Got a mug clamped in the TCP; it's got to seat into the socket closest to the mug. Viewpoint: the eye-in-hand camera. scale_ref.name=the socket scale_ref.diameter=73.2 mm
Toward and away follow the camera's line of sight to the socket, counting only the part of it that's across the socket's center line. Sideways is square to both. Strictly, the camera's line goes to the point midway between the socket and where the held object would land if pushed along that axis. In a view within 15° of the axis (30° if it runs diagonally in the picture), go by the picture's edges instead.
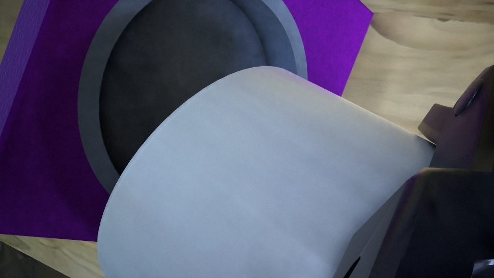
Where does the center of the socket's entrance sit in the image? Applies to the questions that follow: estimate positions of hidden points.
[215, 104]

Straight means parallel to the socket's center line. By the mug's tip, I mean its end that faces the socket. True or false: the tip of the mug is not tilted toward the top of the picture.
False

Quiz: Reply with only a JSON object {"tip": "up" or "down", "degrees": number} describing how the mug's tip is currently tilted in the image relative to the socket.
{"tip": "up", "degrees": 12}

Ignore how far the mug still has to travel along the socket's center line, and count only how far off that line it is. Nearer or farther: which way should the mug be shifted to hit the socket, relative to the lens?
Farther

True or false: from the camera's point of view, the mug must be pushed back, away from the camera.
True

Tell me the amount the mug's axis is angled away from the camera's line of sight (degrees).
63 degrees

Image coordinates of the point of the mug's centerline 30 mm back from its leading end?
[301, 258]

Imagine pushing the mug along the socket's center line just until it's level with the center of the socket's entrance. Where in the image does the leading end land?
[174, 155]

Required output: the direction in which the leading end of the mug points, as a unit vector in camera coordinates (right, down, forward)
[-0.70, -0.54, 0.46]

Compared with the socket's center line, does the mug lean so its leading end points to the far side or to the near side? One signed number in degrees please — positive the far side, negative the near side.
-21

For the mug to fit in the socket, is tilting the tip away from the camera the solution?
Yes

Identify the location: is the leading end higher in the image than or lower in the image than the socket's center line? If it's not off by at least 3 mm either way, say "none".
lower

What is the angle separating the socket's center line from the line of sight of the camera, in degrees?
35 degrees

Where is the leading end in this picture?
[214, 181]
